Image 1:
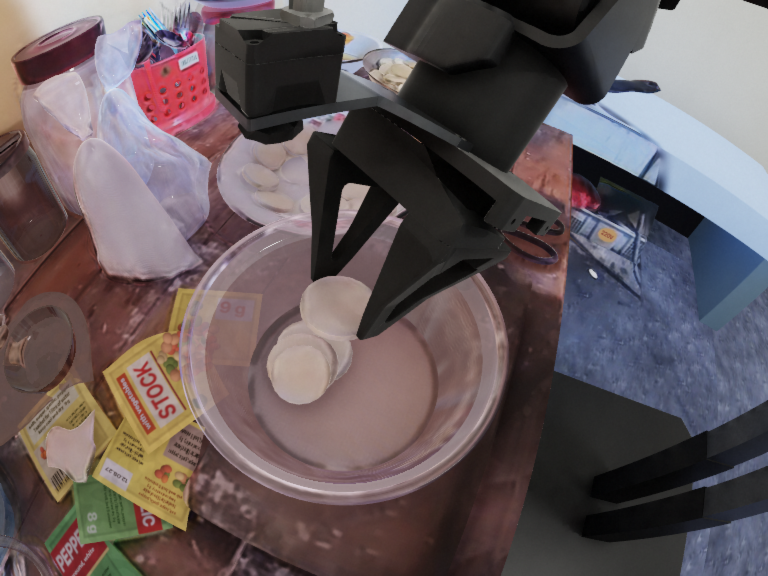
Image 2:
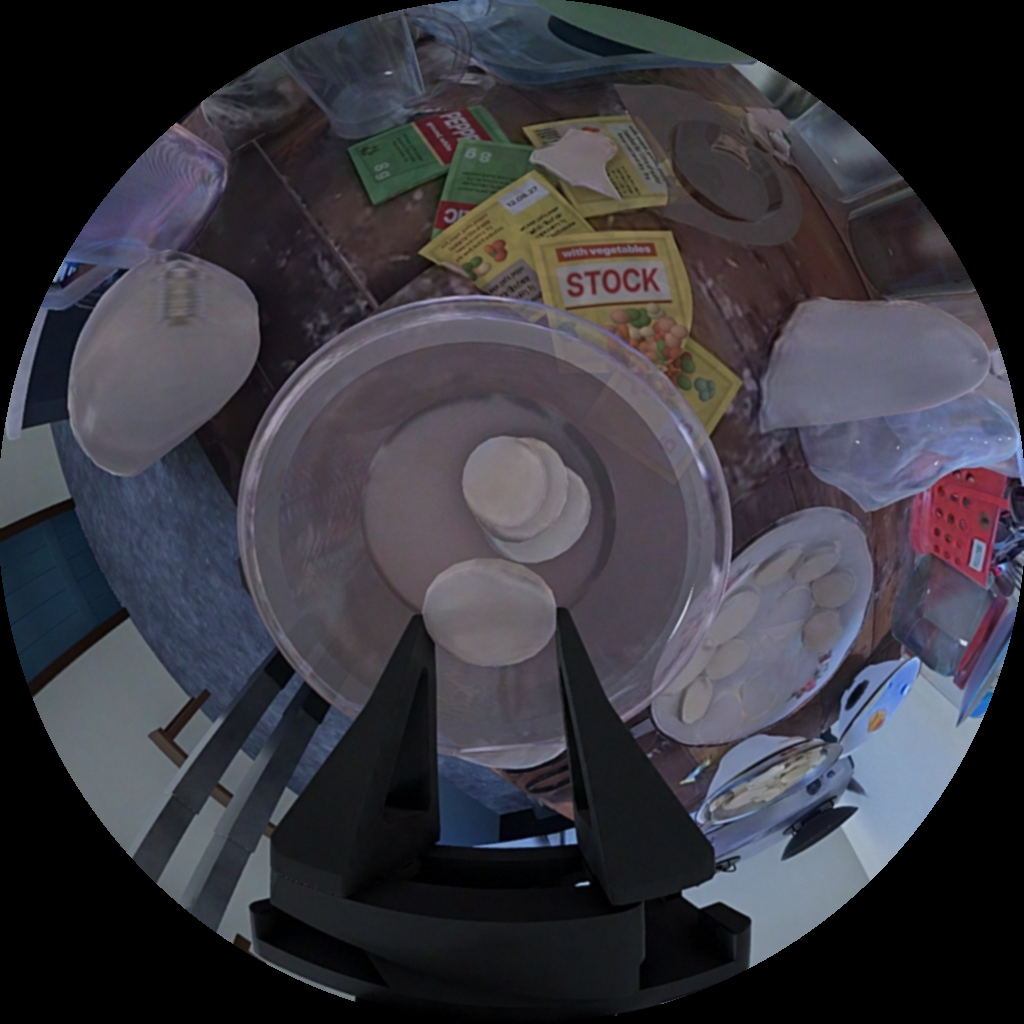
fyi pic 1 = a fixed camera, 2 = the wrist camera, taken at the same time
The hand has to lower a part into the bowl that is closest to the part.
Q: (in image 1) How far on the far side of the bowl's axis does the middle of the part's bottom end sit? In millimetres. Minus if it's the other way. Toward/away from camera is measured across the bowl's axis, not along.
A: 7.0

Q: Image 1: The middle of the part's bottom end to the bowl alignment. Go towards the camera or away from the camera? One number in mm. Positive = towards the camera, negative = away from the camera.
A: 7.0

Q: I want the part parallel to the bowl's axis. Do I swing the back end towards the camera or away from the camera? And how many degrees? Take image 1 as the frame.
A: 6 degrees towards

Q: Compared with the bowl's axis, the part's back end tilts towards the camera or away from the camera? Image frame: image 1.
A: Away

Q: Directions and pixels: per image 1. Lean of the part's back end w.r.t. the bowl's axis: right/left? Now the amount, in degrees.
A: 8 degrees right

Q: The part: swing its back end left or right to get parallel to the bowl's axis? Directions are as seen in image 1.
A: Left
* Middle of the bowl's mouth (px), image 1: [344, 326]
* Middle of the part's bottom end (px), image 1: [338, 309]
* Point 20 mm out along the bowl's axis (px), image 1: [344, 306]
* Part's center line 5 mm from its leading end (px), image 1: [340, 303]
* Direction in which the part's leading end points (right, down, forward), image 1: [-0.23, 0.65, 0.73]
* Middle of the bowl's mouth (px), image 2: [467, 599]
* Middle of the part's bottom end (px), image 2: [490, 612]
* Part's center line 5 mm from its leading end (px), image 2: [489, 624]
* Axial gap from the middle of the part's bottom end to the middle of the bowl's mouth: 5.4 mm
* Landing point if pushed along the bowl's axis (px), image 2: [491, 603]
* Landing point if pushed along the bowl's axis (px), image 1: [338, 315]

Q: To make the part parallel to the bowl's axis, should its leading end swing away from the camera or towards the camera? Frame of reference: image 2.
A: Away
